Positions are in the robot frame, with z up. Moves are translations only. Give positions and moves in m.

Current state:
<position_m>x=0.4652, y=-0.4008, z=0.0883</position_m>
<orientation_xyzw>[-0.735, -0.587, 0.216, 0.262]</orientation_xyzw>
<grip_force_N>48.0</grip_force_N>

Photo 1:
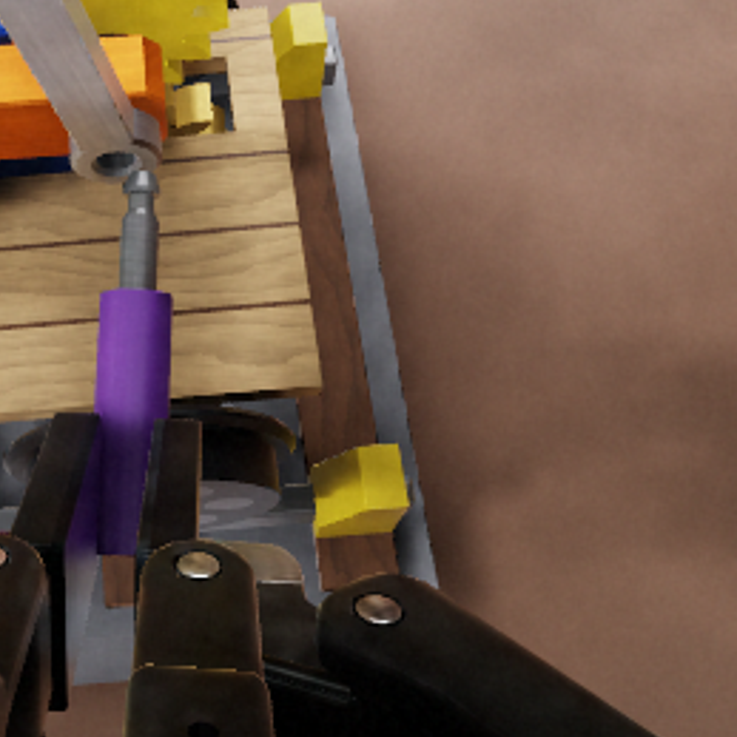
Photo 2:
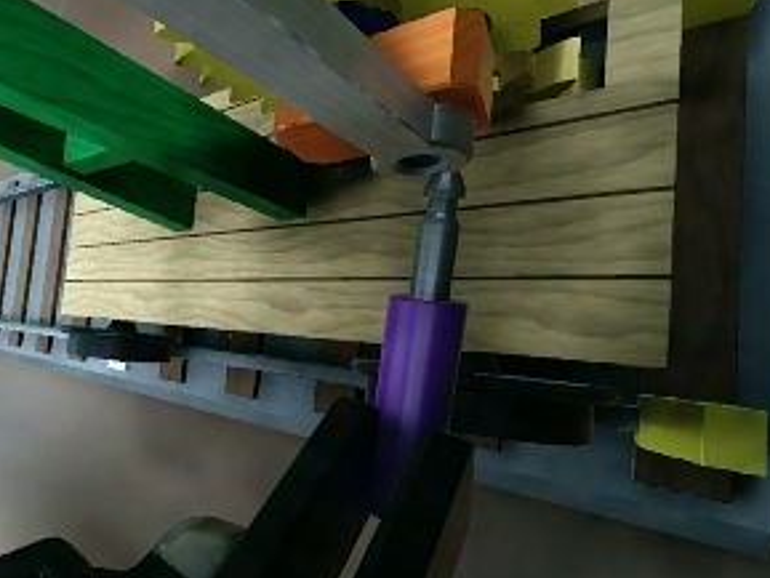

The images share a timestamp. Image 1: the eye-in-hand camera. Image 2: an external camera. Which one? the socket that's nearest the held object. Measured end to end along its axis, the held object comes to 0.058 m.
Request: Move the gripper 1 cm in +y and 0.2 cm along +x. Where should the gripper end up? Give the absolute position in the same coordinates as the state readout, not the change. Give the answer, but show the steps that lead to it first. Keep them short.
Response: Now at x=0.4652, y=-0.4008, z=0.0883
Move by x=0.0020, y=0.0100, z=0.0000
x: 0.4652 + 0.0020 = 0.4672
y: -0.4008 + 0.0100 = -0.3908
z: 0.0883 + 0.0000 = 0.0883
Answer: x=0.4672, y=-0.3908, z=0.0883
